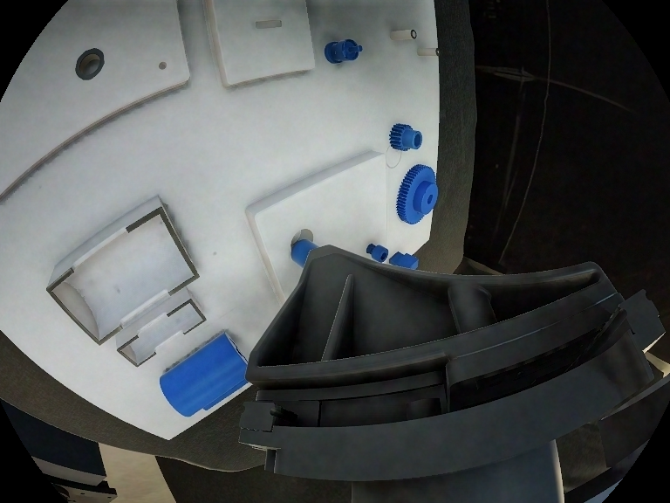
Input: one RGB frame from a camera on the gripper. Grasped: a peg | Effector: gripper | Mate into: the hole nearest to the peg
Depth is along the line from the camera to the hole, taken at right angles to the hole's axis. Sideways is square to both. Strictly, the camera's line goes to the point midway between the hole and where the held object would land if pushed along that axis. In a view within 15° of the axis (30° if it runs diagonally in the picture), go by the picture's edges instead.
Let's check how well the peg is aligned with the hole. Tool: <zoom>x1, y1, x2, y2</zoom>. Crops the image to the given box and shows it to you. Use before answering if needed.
<zoom>240, 200, 340, 300</zoom>
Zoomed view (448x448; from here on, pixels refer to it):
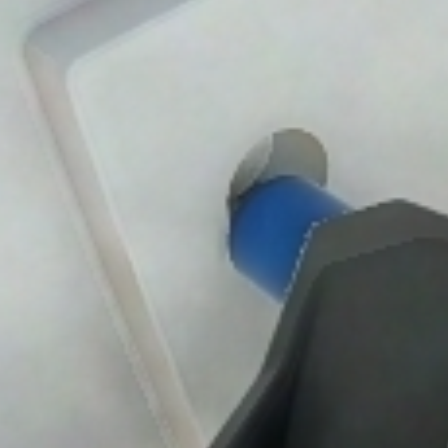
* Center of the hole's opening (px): [279, 187]
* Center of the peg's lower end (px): [279, 230]
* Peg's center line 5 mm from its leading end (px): [297, 243]
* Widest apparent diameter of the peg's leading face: 118 px
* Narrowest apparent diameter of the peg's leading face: 96 px
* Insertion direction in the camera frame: [-0.67, -0.42, 0.62]
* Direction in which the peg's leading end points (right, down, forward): [-0.57, -0.33, 0.75]
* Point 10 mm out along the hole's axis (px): [324, 217]
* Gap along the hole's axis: 3.7 mm
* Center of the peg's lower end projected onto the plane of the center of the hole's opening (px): [263, 219]
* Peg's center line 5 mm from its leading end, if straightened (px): [301, 246]
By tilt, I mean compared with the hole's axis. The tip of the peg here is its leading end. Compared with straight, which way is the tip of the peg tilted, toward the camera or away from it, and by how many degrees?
Away from the camera, 11°
